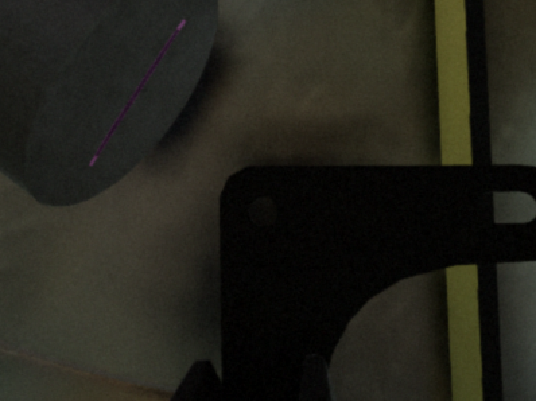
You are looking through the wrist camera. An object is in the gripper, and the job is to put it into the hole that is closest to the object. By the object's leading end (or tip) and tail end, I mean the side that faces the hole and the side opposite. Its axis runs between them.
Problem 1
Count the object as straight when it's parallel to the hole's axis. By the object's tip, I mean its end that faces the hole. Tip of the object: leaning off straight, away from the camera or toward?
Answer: Away
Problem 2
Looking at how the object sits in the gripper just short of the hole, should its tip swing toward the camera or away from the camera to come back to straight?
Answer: Its tip should swing 4° toward the camera.
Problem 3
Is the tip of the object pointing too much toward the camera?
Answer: No
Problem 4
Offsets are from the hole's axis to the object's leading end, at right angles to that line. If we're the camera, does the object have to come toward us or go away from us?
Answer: toward us
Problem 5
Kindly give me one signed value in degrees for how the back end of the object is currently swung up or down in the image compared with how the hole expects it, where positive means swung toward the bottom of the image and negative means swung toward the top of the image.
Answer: +11°
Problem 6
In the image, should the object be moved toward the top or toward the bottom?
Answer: Top
